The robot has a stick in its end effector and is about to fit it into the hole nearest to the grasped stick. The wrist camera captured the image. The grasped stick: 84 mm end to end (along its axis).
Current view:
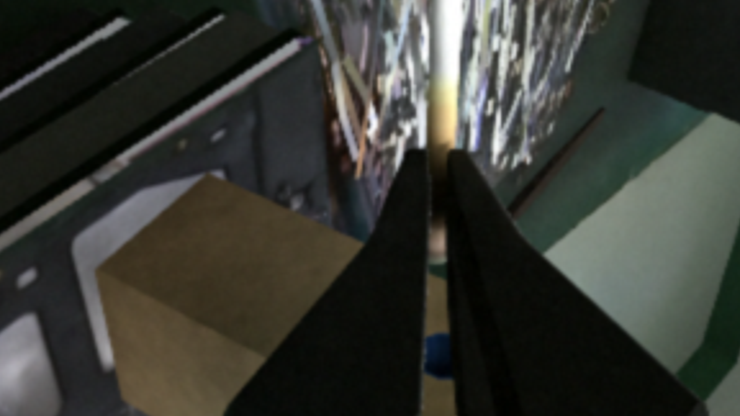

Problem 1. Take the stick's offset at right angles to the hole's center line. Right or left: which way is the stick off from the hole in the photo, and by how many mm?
Left, 2.5 mm
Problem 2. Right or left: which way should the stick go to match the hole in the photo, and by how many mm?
Right, 2.5 mm
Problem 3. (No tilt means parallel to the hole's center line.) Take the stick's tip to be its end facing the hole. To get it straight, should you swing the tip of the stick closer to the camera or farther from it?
farther
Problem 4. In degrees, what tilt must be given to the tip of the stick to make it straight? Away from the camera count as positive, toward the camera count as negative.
+6.0°
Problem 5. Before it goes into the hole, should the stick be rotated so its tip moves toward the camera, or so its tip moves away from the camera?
It should be rotated so its tip moves away from the camera.
